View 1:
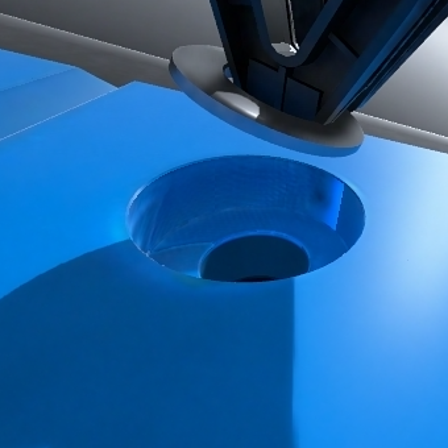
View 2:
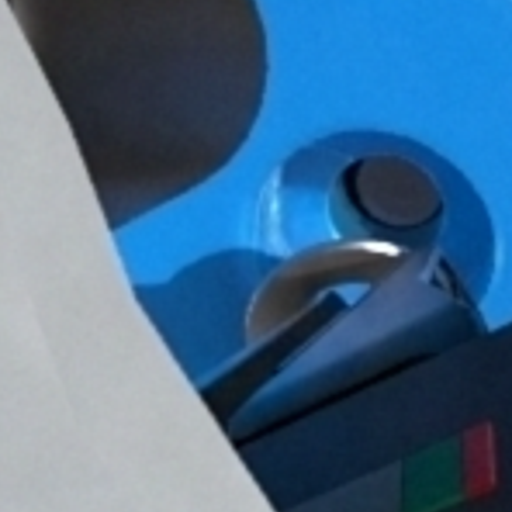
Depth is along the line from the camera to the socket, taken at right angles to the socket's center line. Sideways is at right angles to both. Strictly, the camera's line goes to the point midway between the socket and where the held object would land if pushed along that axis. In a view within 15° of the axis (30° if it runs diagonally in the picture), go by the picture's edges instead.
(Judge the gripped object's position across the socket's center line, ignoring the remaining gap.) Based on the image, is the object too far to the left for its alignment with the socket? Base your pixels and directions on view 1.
No
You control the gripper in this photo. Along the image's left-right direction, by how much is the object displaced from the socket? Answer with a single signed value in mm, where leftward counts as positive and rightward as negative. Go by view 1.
-1 mm
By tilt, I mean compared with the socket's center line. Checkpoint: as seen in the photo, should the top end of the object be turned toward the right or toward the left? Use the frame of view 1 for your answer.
left
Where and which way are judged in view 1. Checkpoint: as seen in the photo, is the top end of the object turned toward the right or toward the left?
right
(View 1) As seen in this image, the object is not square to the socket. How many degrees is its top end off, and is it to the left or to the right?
16.9 degrees, to the right
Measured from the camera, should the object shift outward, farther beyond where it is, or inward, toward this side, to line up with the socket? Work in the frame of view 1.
Outward
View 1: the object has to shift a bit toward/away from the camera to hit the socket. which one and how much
away, 2 mm
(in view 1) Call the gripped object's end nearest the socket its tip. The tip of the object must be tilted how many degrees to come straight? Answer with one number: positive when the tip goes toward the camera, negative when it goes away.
-2.1°
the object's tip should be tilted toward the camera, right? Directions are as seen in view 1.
no
